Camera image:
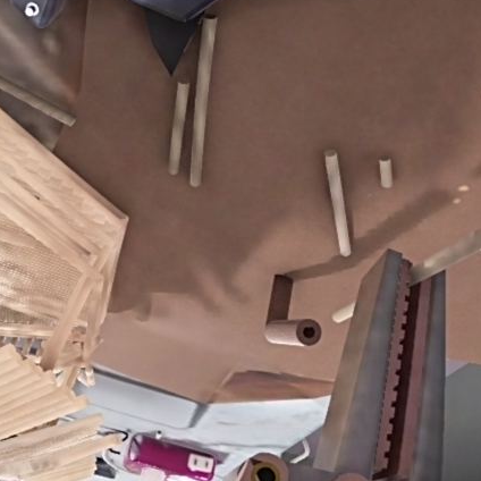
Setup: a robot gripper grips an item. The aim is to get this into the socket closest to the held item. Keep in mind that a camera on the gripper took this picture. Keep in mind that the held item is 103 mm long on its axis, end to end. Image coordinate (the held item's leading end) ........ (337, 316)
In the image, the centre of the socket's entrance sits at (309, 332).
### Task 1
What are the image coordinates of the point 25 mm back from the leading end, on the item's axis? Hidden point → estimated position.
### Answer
(359, 305)
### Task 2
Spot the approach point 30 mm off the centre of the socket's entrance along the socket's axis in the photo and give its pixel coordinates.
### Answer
(335, 332)
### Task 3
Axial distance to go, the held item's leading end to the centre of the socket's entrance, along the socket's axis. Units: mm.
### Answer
12.8 mm
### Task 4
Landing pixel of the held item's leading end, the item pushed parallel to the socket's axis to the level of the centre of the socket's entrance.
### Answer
(326, 317)
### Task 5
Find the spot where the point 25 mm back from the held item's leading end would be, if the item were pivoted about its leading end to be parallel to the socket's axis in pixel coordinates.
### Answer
(364, 315)
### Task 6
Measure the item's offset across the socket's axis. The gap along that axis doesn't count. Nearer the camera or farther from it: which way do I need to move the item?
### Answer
Nearer the camera.
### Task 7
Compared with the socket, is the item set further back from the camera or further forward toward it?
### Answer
Further back
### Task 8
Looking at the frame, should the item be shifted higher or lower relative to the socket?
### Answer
Lower
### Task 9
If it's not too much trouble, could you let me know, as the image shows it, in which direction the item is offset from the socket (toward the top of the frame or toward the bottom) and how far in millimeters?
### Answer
Toward the top of the frame, 5.9 mm
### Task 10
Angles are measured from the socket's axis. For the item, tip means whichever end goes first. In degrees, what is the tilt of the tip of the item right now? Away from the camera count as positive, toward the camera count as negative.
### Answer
+4°
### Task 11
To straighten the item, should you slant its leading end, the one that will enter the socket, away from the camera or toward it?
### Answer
toward
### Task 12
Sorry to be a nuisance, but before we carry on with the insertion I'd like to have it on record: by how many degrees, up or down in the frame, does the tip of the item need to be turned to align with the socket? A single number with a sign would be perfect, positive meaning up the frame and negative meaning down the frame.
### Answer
+8°
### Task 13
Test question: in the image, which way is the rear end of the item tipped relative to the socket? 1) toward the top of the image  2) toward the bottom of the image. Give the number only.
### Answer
1
